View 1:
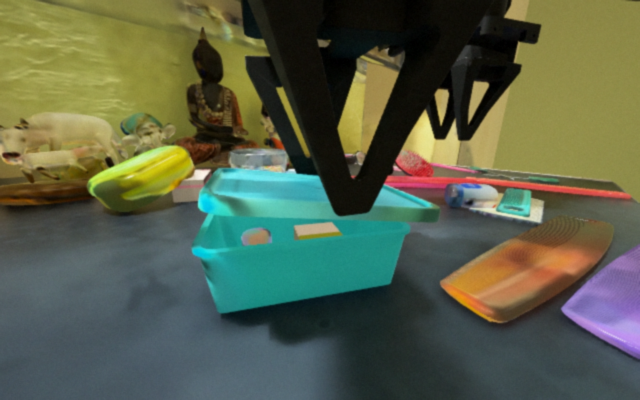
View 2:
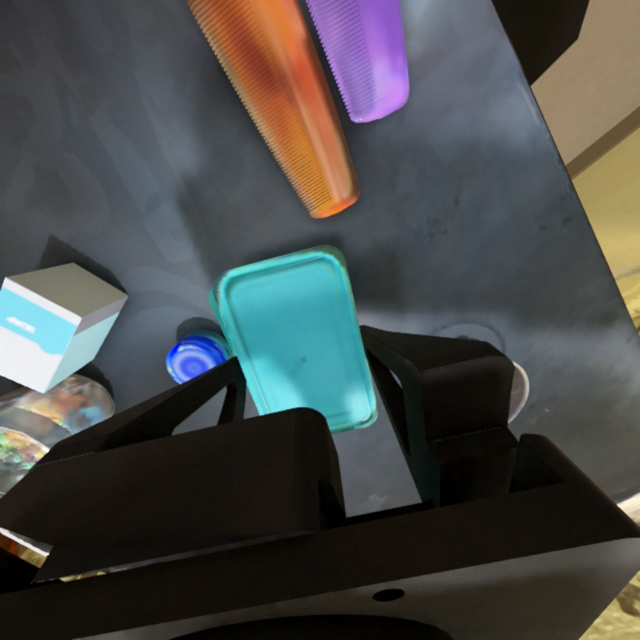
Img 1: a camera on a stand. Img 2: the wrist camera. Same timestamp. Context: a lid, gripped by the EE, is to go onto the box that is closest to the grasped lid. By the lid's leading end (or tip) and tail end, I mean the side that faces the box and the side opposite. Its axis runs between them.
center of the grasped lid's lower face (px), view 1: (319, 197)
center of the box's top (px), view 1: (302, 216)
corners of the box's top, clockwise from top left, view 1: (211, 205), (362, 196), (420, 230), (184, 256)
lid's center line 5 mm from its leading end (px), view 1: (320, 188)
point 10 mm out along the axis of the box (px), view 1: (302, 199)
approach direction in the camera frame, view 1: [-0.02, 0.96, 0.28]
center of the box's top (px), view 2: (289, 354)
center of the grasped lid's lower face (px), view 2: (302, 353)
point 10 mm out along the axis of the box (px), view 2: (288, 363)
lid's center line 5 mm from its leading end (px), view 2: (302, 357)
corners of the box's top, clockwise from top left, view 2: (201, 286), (323, 257), (356, 406), (264, 425)
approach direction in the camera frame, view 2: [-0.05, -0.41, 0.91]
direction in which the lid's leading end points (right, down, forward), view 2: [-0.02, -0.29, 0.96]
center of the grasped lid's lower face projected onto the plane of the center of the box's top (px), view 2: (303, 341)
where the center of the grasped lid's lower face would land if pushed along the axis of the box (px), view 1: (318, 221)
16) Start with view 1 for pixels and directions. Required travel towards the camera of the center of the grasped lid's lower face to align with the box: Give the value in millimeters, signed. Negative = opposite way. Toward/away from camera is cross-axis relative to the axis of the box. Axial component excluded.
-8.9
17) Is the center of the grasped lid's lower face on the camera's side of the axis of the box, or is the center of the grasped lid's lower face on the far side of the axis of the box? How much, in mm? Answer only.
camera's side, 8.9 mm
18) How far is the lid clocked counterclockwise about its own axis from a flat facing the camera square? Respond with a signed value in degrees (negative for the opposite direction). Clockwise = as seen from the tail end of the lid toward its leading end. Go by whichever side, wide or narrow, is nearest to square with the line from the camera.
18
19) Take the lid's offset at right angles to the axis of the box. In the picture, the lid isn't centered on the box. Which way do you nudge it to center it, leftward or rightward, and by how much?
Leftward, 9.3 mm
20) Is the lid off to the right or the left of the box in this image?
The right
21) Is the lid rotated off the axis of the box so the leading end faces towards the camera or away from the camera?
towards
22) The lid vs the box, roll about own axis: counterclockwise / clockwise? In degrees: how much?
counterclockwise, 1 degree
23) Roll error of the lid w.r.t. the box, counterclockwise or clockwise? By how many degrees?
counterclockwise, 1 degree
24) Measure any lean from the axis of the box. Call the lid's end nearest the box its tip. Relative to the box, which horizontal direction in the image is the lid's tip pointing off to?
Left
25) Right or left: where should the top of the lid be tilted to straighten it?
left
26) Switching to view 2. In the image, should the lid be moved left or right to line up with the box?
Left
